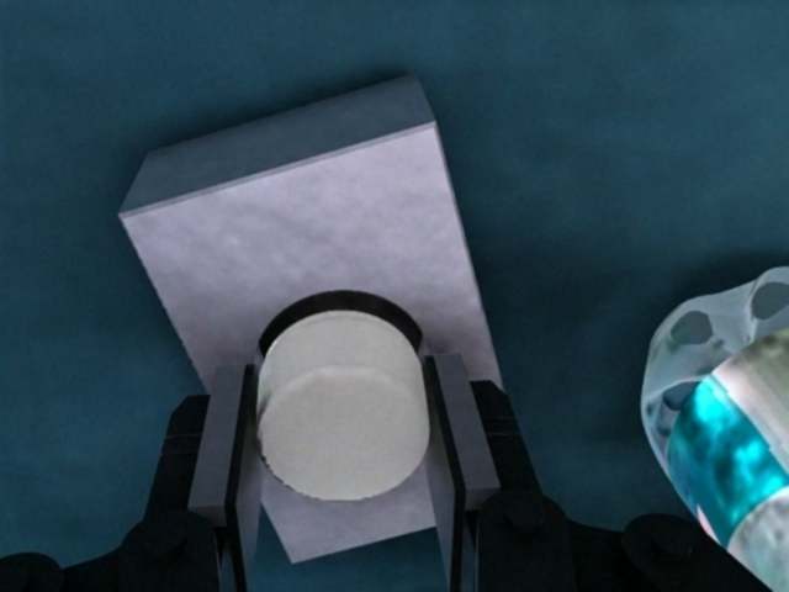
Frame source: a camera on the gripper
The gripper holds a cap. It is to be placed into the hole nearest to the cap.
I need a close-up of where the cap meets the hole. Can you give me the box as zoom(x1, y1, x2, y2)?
zoom(210, 200, 560, 550)
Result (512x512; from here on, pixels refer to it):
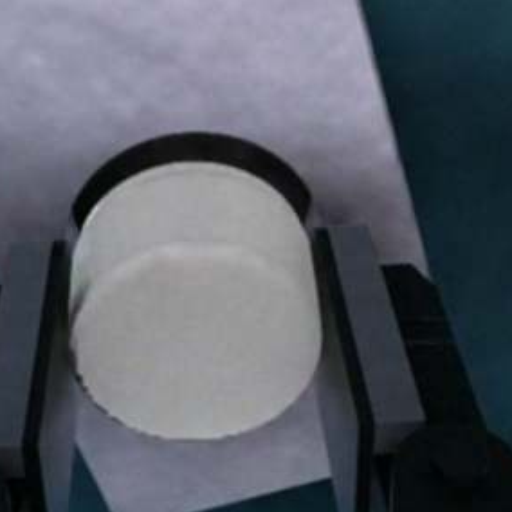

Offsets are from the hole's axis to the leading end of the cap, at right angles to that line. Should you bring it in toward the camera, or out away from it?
In toward the camera

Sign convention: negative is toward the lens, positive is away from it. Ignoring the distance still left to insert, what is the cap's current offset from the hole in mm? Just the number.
2.1
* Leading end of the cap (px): [192, 258]
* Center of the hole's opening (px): [194, 242]
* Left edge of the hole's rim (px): [66, 249]
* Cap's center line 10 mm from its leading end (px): [194, 305]
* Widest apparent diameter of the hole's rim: 255 px
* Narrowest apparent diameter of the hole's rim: 208 px
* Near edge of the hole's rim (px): [188, 132]
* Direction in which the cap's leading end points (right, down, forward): [-0.08, -0.50, 0.86]
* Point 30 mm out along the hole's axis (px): [203, 401]

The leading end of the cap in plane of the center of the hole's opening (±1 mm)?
Yes
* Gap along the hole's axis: 0.6 mm
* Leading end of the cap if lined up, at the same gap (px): [194, 244]
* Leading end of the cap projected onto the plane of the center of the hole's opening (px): [192, 255]
